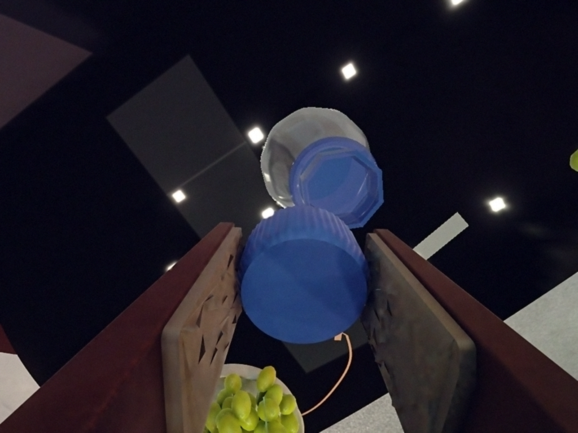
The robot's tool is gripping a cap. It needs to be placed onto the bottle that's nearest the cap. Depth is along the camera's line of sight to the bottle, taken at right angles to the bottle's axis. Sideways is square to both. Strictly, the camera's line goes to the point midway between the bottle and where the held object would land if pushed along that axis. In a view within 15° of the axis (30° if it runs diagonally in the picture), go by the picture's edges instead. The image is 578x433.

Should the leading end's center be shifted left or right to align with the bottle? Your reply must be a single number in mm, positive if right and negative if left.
18.2

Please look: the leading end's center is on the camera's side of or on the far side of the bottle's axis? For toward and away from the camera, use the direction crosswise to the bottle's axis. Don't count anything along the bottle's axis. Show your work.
Leading end at (301, 258), bottle at (343, 192)
Gap along the axis ≈ 11.9 mm
Pushed straight on, it lands at (299, 241)
Its miss has a component of 28.0 px away from the camera
Scale that way ≈ 3.12 px/mm
Offset = 28.0 / 3.12 = 9.0 mm
=> far side
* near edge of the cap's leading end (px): (277, 209)
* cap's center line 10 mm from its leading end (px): (302, 279)
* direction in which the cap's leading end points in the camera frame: [0.01, -0.35, 0.94]
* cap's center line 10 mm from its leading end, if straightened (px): (303, 276)
